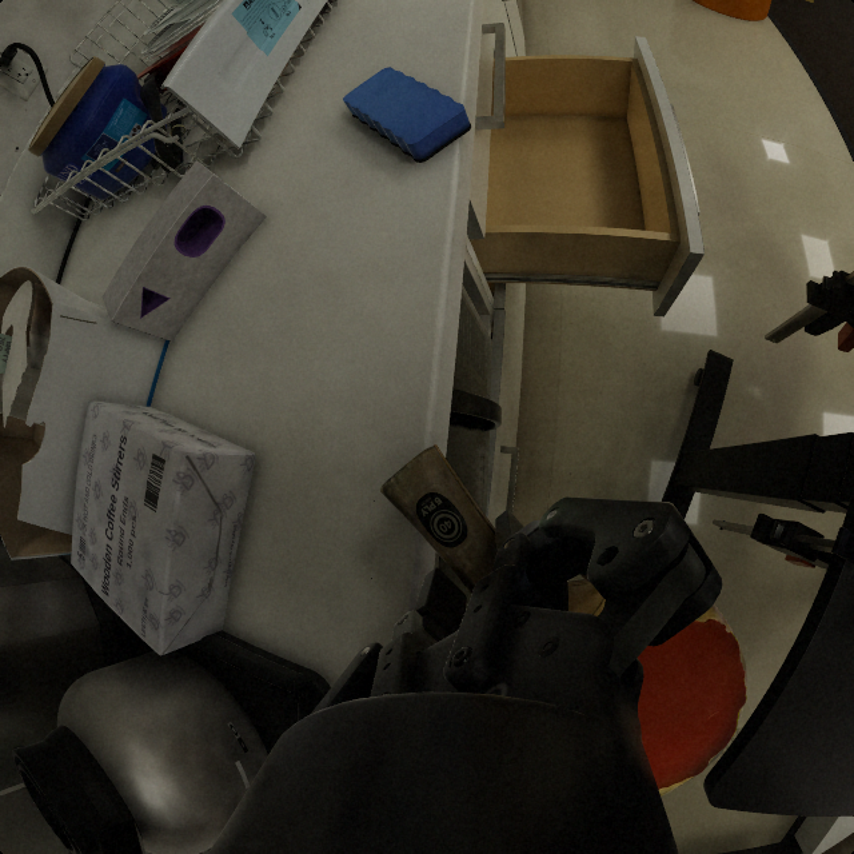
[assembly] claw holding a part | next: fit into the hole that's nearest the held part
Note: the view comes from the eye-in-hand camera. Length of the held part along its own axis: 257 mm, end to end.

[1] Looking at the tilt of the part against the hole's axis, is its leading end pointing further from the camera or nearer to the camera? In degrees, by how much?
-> Nearer, 7°
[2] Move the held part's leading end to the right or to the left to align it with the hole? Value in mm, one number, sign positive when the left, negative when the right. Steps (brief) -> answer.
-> Leading end at (407, 466), hole at (199, 231)
Gap along the axis ≈ 242.7 mm
Pushed straight in, it lands at (199, 232)
Its miss has a component of 0.4 px to the left
Scale that way ≈ 1.32 px/mm
Offset = 0.4 / 1.32 = 0.3 mm
Answer: -0.3
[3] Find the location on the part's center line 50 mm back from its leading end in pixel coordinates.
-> (473, 553)
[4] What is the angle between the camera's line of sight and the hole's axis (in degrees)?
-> 33°
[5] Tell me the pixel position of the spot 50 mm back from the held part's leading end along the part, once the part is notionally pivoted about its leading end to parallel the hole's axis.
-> (482, 546)
